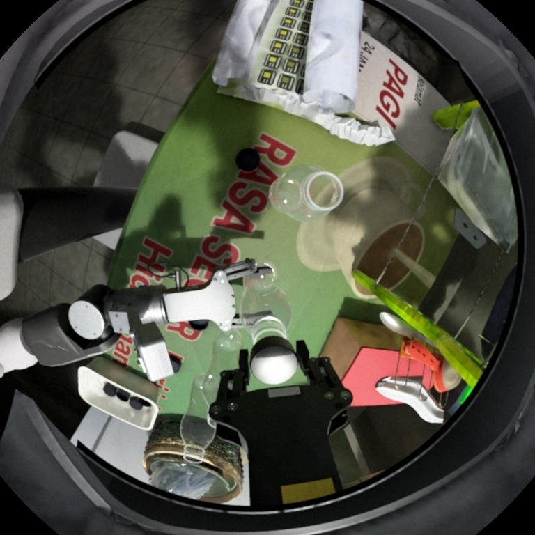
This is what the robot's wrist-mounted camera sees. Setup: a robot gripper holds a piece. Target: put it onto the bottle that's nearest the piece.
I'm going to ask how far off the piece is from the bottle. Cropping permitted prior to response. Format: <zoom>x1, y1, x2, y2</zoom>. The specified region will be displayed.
<zoom>230, 300, 330, 400</zoom>
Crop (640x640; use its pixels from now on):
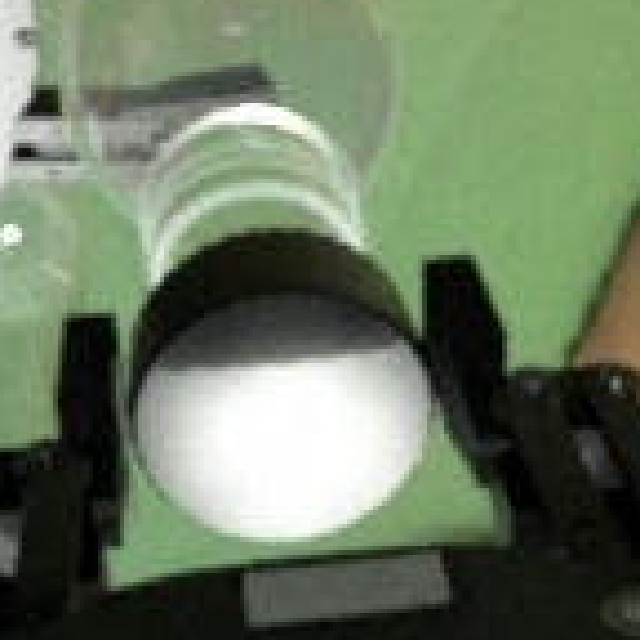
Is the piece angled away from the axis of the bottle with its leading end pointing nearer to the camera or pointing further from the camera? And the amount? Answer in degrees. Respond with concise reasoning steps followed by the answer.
If it were straight, the piece would be seen about 39° from end-on
It's seen about 30° from end-on
Its back end leans 39 - 30 = 9° nearer to the camera, so its leading end points further from the camera
So: further, 9 deg
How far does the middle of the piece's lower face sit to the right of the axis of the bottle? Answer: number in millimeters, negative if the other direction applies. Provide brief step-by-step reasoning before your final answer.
Leading end at (272, 355), bottle at (259, 278)
Gap along the axis ≈ 21.4 mm
Pushed straight on, it lands at (259, 269)
Its miss has a component of 2.0 px to the right
Scale that way ≈ 6.58 px/mm
Offset = 2.0 / 6.58 = 0.3 mm
So: 0.3
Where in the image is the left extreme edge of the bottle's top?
(150, 293)
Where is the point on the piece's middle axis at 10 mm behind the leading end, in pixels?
(279, 392)
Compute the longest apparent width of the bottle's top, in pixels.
218 px
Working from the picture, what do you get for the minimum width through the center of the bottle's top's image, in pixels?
175 px
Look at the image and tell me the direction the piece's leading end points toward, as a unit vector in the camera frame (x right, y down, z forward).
[-0.06, -0.14, 0.99]
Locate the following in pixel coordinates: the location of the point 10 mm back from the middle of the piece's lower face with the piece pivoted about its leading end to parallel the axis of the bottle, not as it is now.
(279, 400)
